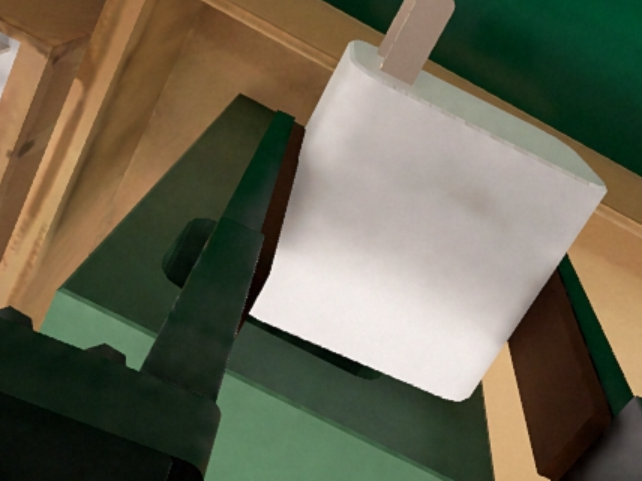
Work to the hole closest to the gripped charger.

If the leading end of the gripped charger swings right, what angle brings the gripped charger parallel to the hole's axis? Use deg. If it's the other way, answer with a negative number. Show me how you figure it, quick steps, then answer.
Leading end at x=352, y=318
50 mm back along its center line: x=476, y=107
If it were straight, that would be at x=480, y=112
The difference has a component of 5.9 px left
At about 5.56 px/mm, that's 5.9 / 5.56 = 1.1 mm
Its rear end leans asin(1.1 / 50) = 1° that way, so its leading end points right
Final answer: -1

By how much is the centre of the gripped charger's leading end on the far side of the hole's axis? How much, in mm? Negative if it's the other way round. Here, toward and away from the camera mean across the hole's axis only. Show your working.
Leading end at x=352, y=318, hole at x=283, y=293
Gap along the axis ≈ 8.8 mm
Pushed straight in, it lands at x=332, y=350
Its miss has a component of 22.1 px closer to the camera
Scale that way ≈ 2.73 px/mm
Offset = 22.1 / 2.73 = 8.1 mm
Final answer: -8.1

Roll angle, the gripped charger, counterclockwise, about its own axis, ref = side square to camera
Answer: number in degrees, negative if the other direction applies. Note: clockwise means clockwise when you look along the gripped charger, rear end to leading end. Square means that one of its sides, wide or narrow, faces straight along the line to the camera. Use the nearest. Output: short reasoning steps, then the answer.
Across its leading end, its midline runs from x=236, y=268 to x=461, y=366
Square to the camera, that would run from x=247, y=252 to x=462, y=388
So it's rolled about 17° counterclockwise
Final answer: 17

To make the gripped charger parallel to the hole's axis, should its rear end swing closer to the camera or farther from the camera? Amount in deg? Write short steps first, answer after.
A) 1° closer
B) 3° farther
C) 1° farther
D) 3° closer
Leading end at x=352, y=318
50 mm back along its center line: x=476, y=107
If it were straight, that would be at x=480, y=112
The difference has a component of 3.0 px farther from the camera
At about 1.2 px/mm, that's 3.0 / 1.2 = 2.5 mm
Its rear end leans asin(2.5 / 50) = 3° that way, so its leading end points closer to the camera
Final answer: D

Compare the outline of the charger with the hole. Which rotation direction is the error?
Counterclockwise

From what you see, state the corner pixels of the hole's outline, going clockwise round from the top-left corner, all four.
x=196, y=210, x=390, y=308, x=384, y=390, x=150, y=273

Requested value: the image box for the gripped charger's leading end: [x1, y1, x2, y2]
[232, 243, 467, 403]

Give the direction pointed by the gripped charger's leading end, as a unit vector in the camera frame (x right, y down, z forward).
[-0.46, 0.85, 0.26]

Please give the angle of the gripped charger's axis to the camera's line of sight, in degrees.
61°

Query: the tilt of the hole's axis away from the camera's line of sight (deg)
57°
